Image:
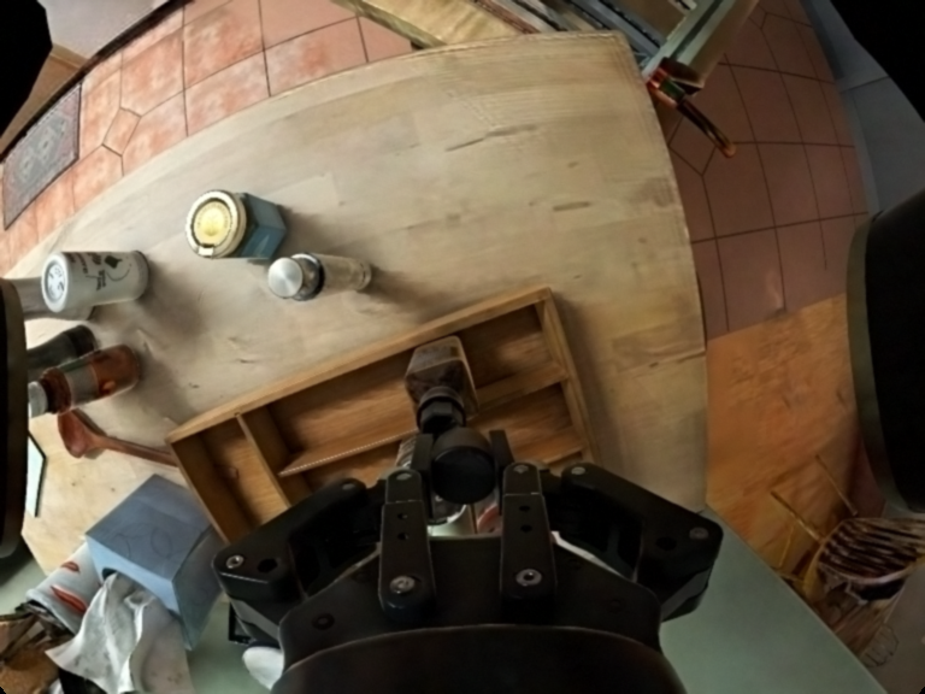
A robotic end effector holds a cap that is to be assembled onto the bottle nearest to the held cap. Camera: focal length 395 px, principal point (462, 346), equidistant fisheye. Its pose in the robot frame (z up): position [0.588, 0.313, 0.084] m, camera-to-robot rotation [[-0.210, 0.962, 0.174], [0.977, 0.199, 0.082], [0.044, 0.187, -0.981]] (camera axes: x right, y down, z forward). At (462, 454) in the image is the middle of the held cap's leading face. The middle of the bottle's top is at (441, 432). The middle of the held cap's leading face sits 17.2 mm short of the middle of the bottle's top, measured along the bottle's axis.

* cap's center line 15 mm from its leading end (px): (463, 470)
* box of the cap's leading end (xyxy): [432, 427, 491, 480]
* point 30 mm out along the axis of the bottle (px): (440, 461)
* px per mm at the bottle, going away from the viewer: 1.9
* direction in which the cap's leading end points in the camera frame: [-0.03, -0.18, 0.98]
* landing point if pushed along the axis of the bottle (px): (460, 438)

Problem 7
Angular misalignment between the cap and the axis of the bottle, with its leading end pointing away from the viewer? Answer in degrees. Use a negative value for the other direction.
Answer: 0

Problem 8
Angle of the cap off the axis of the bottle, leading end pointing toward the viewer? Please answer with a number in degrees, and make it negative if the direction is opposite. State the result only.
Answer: 0

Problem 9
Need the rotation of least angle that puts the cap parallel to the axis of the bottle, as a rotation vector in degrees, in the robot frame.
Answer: [-1, 0, 0]

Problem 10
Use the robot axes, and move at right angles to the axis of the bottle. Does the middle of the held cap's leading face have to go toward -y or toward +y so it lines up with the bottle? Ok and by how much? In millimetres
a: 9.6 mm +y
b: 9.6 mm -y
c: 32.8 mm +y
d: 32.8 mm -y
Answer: b

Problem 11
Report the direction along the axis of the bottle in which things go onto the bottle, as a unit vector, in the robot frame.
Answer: [0.00, 0.00, -1.00]

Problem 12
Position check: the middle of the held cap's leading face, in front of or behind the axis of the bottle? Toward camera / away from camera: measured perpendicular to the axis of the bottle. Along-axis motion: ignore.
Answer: behind

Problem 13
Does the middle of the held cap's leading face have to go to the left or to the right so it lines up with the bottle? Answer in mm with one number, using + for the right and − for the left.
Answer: -9.1
